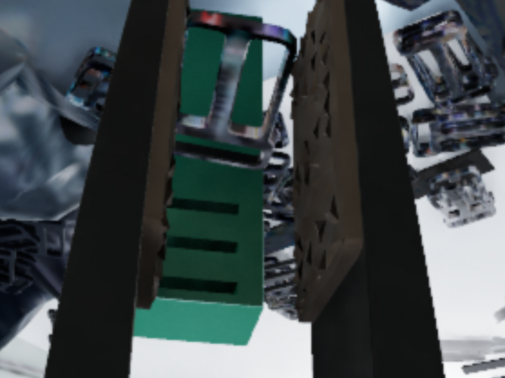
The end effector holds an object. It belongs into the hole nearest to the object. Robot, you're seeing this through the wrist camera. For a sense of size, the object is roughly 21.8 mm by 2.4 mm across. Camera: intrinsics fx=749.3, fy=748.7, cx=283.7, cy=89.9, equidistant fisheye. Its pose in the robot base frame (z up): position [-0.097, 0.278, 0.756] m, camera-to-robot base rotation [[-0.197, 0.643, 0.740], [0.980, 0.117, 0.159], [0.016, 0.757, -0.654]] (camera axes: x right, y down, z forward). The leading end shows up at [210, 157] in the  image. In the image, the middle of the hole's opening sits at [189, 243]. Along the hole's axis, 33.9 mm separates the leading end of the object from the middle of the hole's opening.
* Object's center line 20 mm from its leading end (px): [225, 89]
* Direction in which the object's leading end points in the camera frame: [-0.20, 0.65, 0.73]
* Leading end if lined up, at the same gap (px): [206, 158]
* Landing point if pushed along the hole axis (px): [193, 242]
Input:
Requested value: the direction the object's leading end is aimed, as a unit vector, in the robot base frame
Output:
[1.00, 0.00, 0.01]
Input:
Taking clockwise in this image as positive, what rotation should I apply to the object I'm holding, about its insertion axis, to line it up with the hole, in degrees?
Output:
-5°
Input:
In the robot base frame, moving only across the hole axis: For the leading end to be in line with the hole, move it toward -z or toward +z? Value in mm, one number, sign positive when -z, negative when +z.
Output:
-0.2
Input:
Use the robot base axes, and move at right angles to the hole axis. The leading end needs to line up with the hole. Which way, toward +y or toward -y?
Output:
-y
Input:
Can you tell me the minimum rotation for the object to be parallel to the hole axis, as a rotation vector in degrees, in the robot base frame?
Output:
[0, 1, 0]
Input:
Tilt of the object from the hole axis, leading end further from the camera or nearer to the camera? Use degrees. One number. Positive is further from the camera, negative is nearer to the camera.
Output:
-1
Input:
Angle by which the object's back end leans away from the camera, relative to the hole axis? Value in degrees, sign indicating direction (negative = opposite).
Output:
1
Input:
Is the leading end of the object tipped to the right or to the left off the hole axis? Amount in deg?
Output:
0 degrees
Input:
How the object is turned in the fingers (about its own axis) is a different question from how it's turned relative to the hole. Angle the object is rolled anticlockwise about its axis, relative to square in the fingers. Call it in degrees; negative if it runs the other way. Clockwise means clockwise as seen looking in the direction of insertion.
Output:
-5
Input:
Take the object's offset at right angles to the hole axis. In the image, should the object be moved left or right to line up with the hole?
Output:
Left
